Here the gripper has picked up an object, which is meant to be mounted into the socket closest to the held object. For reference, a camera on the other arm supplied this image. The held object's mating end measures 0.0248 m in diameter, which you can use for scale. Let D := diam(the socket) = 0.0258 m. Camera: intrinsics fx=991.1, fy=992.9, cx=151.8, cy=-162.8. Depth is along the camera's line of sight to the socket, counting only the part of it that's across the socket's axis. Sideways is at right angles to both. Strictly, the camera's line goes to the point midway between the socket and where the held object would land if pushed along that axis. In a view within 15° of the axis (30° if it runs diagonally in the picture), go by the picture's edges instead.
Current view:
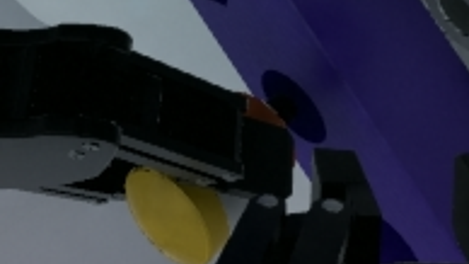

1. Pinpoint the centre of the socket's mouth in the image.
(292, 106)
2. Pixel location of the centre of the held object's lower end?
(285, 105)
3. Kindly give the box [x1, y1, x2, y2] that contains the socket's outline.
[261, 69, 326, 143]
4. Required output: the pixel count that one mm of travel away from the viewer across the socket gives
1.4
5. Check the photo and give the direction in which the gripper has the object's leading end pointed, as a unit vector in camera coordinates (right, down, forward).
[0.67, -0.38, 0.64]
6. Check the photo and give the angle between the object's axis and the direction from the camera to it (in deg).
53
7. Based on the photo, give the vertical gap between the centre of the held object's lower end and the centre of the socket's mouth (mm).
5.9
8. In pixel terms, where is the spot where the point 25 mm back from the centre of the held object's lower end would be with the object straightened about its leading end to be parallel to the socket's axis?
(222, 160)
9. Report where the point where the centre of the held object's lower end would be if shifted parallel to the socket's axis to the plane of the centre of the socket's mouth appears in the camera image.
(300, 93)
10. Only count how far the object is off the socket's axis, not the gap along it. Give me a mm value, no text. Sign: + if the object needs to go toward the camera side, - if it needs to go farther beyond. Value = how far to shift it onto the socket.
-9.8
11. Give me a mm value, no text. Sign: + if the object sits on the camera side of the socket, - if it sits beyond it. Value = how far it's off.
9.8
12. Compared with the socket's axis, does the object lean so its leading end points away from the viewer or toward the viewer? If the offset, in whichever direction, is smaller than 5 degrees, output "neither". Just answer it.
Away
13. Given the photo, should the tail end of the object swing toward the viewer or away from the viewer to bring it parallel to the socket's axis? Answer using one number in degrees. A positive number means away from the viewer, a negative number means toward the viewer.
+13
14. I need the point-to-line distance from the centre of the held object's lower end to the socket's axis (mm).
9.9
